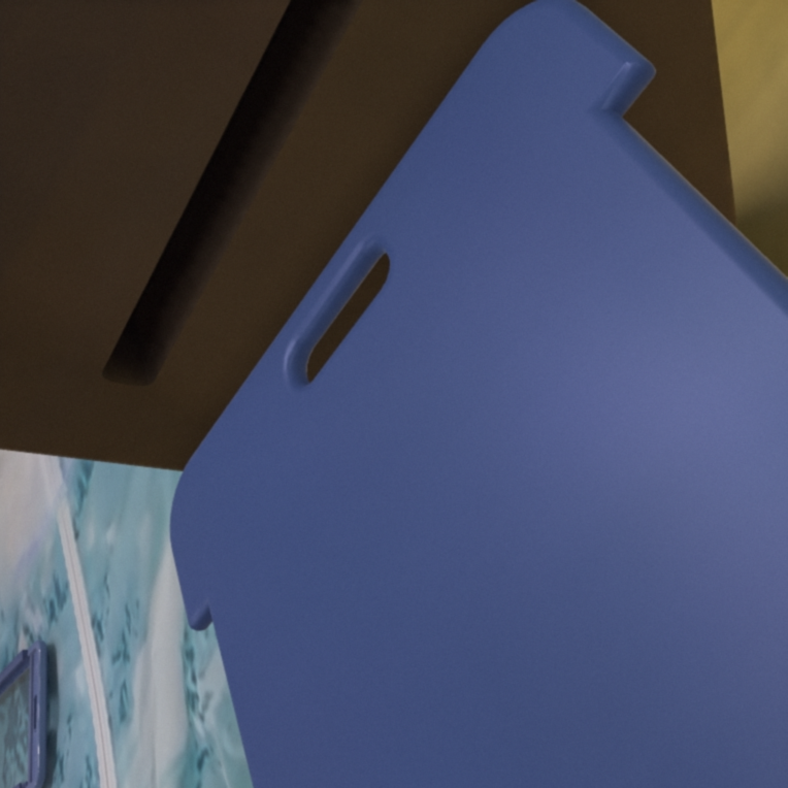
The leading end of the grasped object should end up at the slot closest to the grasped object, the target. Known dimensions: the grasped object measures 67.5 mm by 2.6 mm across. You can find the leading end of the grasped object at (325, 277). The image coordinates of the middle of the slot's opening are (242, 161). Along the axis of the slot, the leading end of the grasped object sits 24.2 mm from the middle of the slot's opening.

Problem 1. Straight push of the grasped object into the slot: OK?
No. Twist the grasped object 4° counterclockwise, as seen from its rear end. Move the grasped object 2.7 mm left. Then push it straight in.
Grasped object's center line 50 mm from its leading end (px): (548, 742)
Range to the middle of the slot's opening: 11.3 cm
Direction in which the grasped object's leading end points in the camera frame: [-0.33, -0.67, 0.66]
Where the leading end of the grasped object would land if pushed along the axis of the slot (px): (262, 149)
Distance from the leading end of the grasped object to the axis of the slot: 2.7 mm
